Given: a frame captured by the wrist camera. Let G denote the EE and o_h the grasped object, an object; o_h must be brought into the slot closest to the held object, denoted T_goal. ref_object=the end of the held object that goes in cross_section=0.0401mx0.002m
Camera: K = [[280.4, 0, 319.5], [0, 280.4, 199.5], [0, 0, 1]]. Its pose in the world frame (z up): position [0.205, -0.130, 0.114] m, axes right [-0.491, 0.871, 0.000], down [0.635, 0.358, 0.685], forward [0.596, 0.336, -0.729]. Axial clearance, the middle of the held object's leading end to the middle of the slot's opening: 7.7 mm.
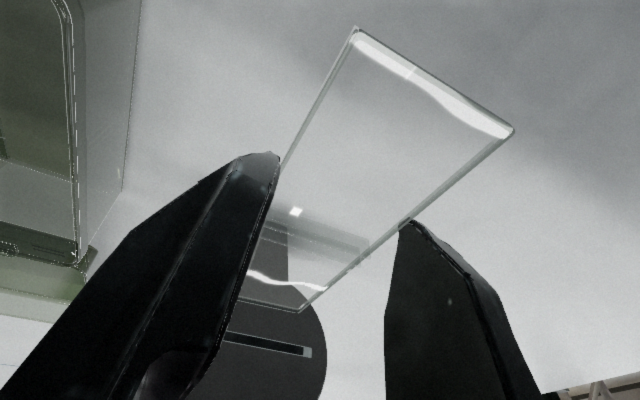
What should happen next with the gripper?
Tilt the object's rear end 3° up in the image, pivoting on its leading end. Move the object 6 mm right and 13 mm down in the image. Then slide it straight in.

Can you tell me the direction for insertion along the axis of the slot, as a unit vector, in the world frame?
[1.00, 0.00, 0.00]

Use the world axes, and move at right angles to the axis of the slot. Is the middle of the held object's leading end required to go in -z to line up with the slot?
no

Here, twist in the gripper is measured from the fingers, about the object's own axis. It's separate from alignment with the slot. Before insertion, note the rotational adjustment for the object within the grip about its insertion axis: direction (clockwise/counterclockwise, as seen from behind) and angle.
Clockwise, 8°

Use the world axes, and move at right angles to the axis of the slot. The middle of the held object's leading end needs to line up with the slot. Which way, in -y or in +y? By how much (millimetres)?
+y, 6 mm

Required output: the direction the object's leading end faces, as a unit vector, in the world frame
[1.00, 0.03, -0.05]

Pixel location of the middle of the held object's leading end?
[256, 302]

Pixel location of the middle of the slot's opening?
[259, 342]

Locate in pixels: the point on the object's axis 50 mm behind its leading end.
[307, 244]

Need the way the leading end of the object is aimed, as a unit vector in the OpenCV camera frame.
[-0.47, 0.61, 0.64]

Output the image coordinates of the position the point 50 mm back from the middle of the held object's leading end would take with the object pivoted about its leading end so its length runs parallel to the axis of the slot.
[310, 239]

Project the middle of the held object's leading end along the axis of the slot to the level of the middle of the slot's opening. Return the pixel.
[250, 309]

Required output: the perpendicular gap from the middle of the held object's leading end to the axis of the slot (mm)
14 mm
